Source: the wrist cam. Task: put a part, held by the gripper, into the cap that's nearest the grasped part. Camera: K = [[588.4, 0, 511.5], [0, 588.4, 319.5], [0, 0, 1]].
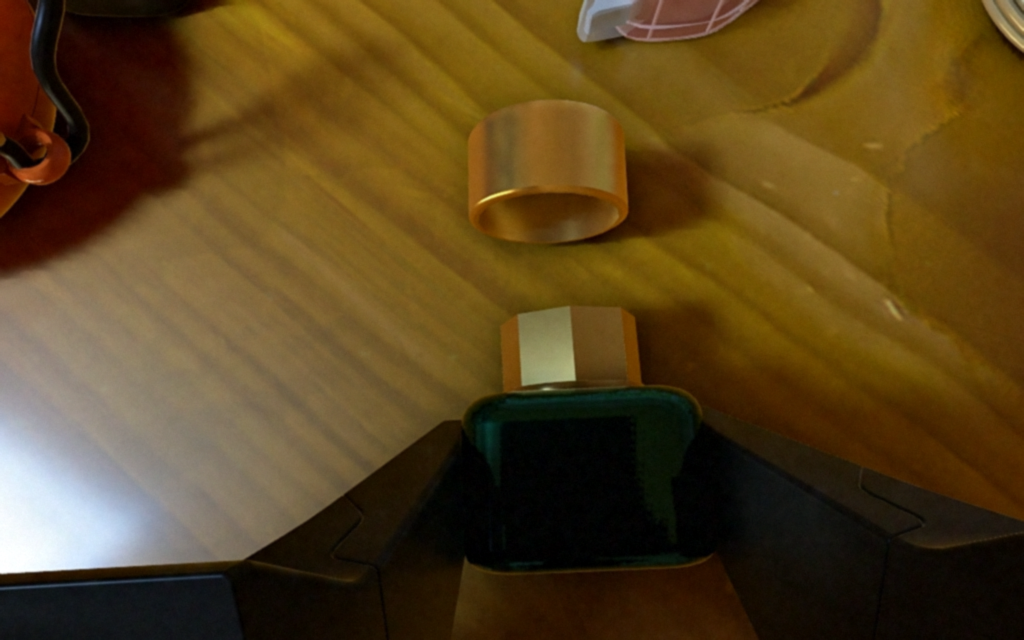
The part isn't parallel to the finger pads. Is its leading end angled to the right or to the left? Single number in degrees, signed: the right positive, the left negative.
1
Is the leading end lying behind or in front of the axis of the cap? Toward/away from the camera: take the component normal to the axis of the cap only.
Behind
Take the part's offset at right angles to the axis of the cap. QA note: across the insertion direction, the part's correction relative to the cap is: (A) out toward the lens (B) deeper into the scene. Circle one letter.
A
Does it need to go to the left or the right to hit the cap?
left
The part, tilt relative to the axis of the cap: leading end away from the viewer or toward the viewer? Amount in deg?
3° away
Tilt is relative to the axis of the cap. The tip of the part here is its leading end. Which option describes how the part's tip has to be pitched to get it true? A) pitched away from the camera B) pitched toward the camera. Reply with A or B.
B
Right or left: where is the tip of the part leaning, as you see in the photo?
left
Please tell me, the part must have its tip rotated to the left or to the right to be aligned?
To the right.
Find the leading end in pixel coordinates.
[567, 319]
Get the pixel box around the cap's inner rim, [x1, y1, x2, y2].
[478, 193, 618, 241]
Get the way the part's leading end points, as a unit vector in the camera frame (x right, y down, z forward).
[-0.04, -0.97, 0.24]
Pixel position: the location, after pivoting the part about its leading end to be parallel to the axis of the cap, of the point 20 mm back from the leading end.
[571, 426]
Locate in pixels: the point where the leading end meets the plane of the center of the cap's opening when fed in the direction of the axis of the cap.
[563, 224]
